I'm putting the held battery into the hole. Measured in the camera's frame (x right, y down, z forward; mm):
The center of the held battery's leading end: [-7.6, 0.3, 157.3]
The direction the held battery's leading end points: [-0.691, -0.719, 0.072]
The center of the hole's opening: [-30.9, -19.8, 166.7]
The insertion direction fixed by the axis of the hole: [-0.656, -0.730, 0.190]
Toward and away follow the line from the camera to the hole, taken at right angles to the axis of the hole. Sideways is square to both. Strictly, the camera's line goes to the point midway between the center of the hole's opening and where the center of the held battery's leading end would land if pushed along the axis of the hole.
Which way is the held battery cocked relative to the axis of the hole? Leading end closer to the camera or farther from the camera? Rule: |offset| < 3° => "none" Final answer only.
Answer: Closer

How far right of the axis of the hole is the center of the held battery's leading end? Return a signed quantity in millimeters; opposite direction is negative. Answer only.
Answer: +3.8

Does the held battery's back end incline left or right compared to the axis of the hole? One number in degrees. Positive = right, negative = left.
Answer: +2

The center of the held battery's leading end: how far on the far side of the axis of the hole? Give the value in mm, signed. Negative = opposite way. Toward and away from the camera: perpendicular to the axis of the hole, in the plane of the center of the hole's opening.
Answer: -3.7
